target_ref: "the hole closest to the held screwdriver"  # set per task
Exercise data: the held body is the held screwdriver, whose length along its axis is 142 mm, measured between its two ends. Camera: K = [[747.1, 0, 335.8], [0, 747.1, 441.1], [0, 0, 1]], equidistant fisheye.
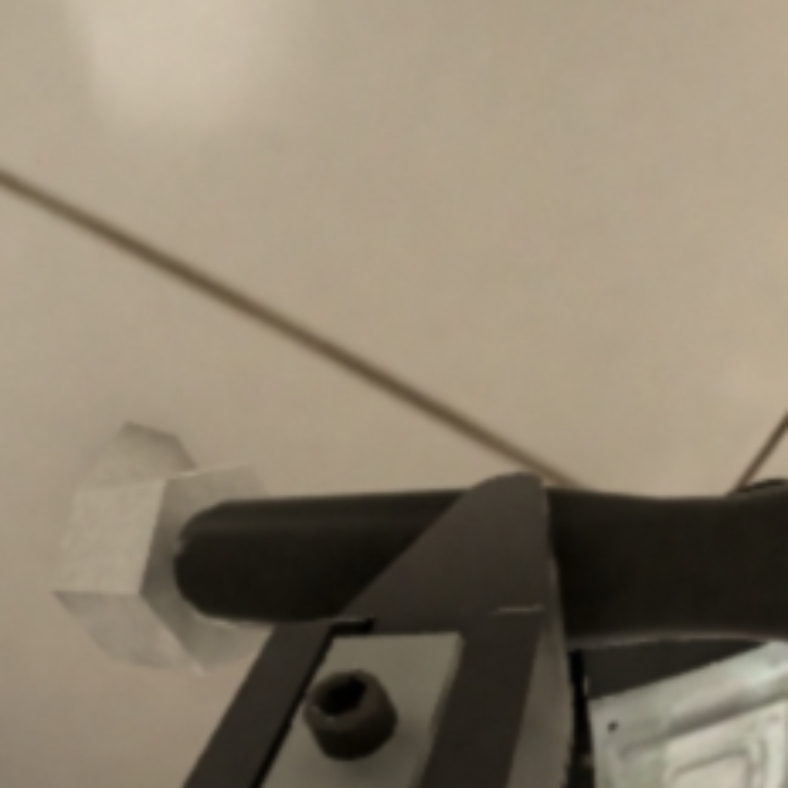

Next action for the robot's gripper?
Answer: Swing the held screwdriver's tail end 3° up in the image and 6° towards the camera, pivoting on its leading end. Shift the held screwdriver 9.0 mm away from the camera. Then push it straight in.
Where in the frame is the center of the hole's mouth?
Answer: (227,565)
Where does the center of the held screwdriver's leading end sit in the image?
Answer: (207,562)
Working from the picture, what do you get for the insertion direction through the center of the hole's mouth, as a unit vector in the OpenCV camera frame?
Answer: [-0.76, 0.13, 0.64]
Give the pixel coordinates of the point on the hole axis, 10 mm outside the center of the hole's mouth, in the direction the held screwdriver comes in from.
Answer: (271,564)
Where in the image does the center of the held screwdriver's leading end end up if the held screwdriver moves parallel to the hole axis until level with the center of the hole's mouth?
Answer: (183,563)
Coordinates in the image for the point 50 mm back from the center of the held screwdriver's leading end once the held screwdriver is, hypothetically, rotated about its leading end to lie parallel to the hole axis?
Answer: (518,547)
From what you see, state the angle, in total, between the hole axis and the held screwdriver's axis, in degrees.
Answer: 7°
